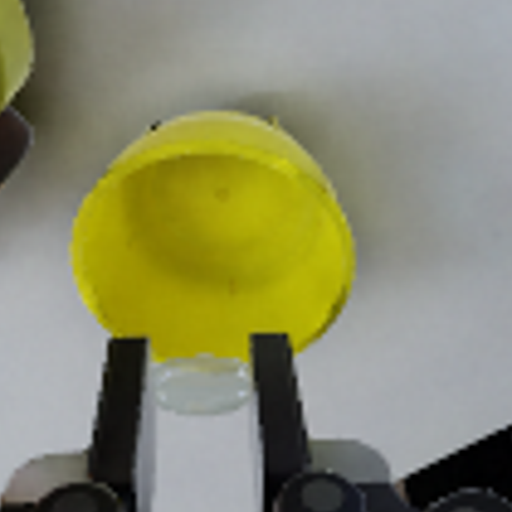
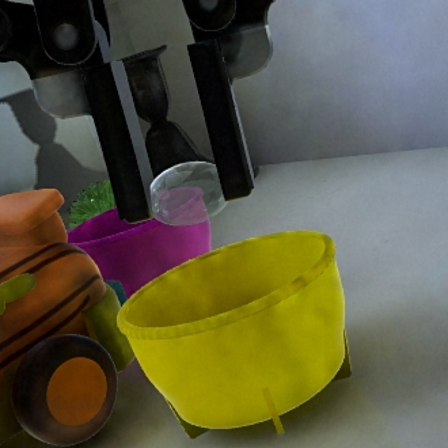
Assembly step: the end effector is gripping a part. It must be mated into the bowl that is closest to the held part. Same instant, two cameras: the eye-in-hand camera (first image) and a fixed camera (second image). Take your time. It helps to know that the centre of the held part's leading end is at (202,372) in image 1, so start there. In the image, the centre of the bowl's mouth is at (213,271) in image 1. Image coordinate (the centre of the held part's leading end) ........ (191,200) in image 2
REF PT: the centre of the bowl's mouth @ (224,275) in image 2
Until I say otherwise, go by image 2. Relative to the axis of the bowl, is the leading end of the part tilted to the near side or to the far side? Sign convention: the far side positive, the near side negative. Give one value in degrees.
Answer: 26
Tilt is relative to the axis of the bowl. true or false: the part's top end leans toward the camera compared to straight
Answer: true
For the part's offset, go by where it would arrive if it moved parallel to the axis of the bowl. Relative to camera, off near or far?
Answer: Near
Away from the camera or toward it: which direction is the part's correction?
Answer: Away from the camera.
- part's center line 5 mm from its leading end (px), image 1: (202,397)
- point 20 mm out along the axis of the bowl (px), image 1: (205,331)
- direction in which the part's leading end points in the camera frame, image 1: [-0.06, -0.87, 0.50]
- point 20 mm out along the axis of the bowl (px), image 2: (198,204)
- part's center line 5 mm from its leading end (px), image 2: (186,185)
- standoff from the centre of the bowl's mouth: 23.0 mm
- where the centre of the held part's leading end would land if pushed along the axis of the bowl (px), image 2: (222,285)
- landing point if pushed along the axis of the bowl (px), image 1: (211,299)
